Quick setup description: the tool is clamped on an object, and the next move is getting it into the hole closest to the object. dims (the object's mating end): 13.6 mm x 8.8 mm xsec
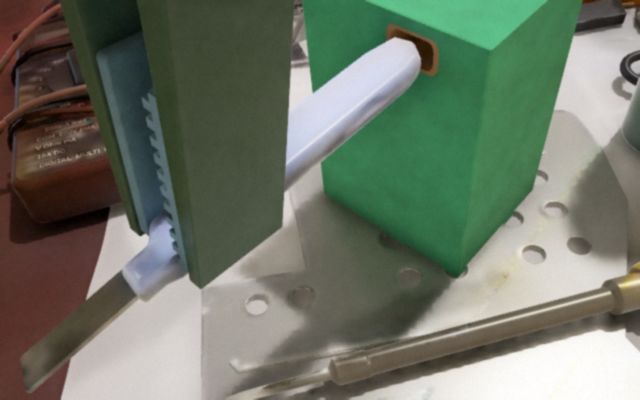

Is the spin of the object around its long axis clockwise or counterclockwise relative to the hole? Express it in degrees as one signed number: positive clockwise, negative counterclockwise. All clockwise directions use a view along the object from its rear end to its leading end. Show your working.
Across its leading end, its midline runs from [401, 44] to [420, 55]
Matched to the hole, that would run from [401, 46] to [420, 54]
So it's rolled about 10° clockwise
Answer: 10
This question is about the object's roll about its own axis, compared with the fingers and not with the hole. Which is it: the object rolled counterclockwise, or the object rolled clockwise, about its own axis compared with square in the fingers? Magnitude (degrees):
6° clockwise
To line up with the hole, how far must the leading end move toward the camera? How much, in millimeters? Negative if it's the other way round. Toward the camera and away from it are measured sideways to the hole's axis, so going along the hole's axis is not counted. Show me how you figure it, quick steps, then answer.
Leading end at [410, 50], hole at [411, 50]
Gap along the axis ≈ 0.7 mm
Pushed straight in, it lands at [412, 48]
Its miss has a component of 1.5 px toward the camera
Scale that way ≈ 2.53 px/mm
Offset = 1.5 / 2.53 = 0.6 mm
Answer: -0.6
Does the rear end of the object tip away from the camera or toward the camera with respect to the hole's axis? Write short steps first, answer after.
If it were straight, the object would be seen about 49° from end-on
It's seen about 50° from end-on
Its rear end leans 50 - 49 = 1° away from the camera, so its leading end points toward the camera
Answer: away
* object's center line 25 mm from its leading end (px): [349, 99]
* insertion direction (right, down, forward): [0.67, -0.60, 0.45]
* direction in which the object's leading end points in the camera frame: [0.68, -0.60, 0.42]
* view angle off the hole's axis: 48°
